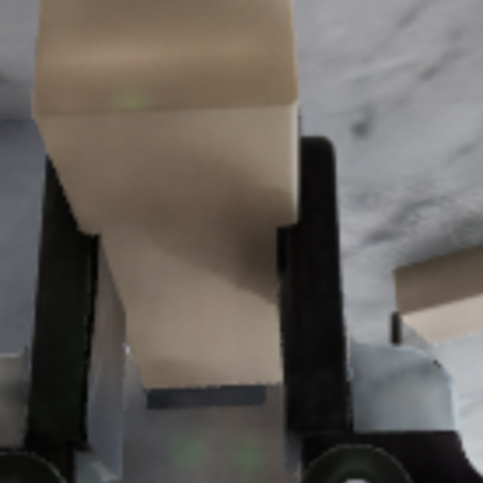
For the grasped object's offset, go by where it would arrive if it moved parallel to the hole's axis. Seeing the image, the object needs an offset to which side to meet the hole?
The left
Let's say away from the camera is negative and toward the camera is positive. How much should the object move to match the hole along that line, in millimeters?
-3.4 mm
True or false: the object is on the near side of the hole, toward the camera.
True
